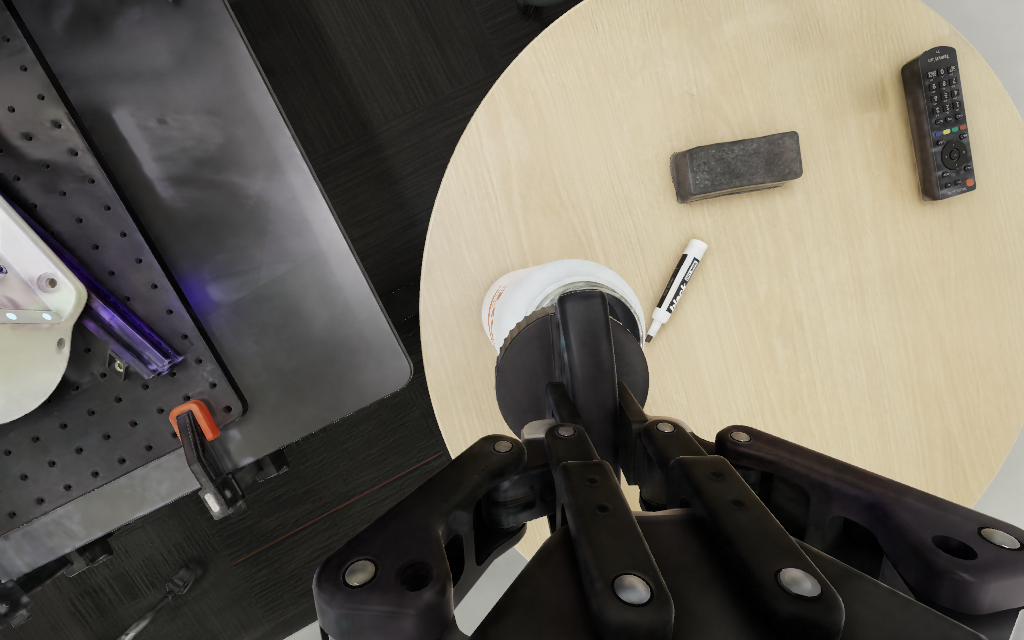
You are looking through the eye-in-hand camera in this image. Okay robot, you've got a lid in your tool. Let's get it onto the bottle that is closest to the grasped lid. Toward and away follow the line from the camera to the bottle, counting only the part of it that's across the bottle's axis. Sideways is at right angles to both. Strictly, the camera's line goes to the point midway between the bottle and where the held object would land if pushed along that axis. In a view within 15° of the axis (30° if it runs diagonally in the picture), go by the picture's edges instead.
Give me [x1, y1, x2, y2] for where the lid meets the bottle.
[450, 280, 710, 540]
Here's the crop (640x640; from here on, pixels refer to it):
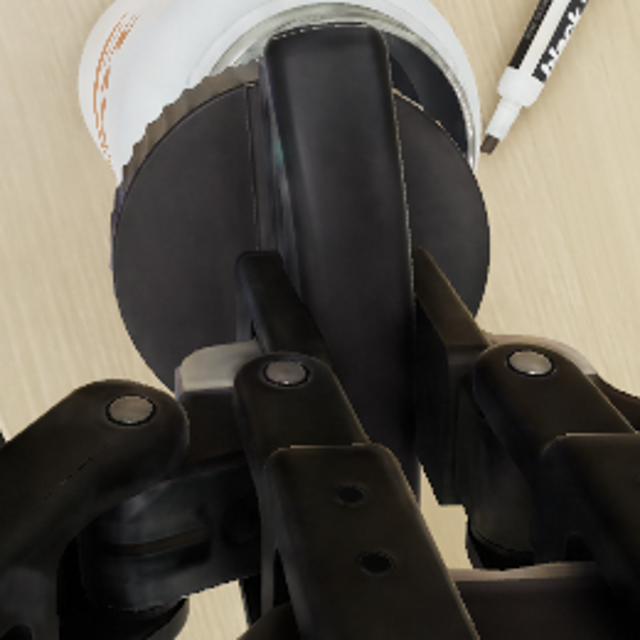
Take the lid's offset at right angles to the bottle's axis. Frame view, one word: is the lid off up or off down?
down
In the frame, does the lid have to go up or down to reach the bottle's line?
It has to go up in the frame.
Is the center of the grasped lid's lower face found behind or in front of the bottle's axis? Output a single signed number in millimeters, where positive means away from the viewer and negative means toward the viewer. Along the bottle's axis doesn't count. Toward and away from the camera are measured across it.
-9.2
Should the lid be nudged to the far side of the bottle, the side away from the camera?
Yes
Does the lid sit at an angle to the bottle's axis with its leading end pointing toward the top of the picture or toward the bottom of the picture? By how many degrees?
Up, 7.2°
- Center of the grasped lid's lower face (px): (283,225)
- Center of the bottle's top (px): (347,152)
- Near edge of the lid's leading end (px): (135,138)
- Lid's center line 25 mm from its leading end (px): (306,267)
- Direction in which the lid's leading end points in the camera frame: [-0.04, -0.18, 0.98]
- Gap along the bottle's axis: 15.9 mm
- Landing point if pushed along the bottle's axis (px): (264,210)
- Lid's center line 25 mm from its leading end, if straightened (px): (318,253)
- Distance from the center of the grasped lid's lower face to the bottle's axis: 21.5 mm
